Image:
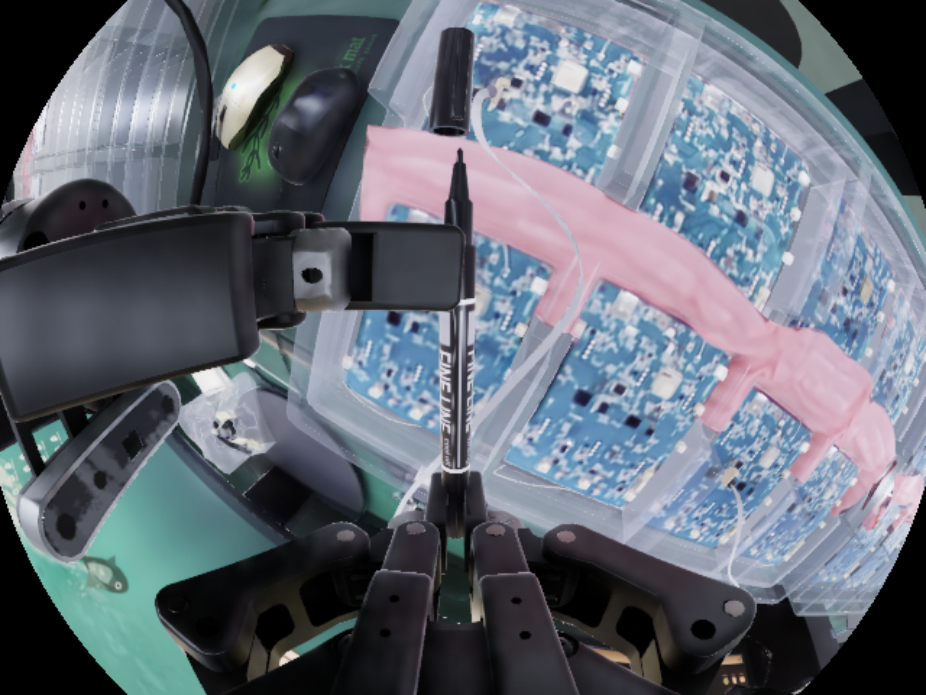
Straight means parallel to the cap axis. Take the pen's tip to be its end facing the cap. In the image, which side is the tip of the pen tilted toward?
Left

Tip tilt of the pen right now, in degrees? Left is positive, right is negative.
+3.1°

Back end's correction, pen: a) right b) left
b

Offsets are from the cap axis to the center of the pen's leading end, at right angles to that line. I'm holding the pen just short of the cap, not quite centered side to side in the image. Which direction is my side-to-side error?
Rightward.

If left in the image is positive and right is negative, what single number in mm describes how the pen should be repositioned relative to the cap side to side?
+3.2 mm
